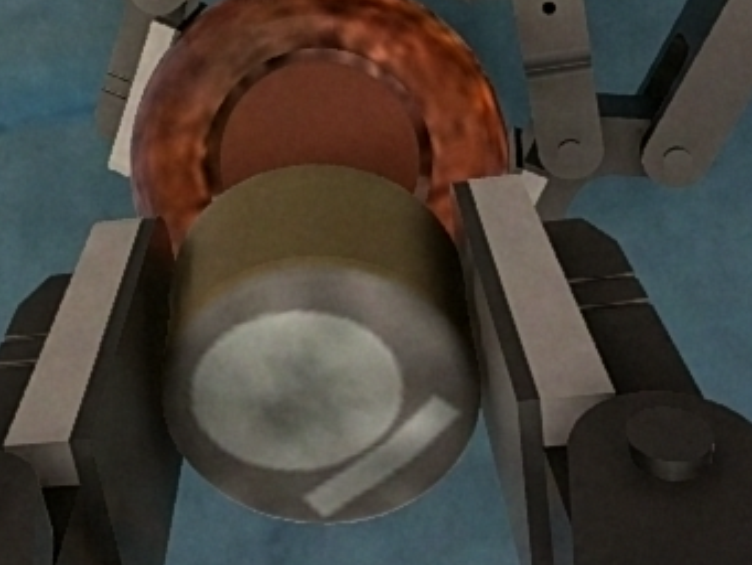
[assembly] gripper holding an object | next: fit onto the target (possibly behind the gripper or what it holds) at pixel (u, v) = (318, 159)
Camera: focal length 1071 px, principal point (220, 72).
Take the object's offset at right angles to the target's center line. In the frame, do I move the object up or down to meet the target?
up

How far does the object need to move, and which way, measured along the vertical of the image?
14 mm toward the top

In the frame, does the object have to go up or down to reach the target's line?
It has to go up in the frame.

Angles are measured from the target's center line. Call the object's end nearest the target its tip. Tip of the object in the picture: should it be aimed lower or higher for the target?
lower

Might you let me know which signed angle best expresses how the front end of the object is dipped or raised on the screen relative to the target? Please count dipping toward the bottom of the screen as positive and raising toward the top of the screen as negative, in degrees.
-27°

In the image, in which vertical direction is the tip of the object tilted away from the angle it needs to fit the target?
Up
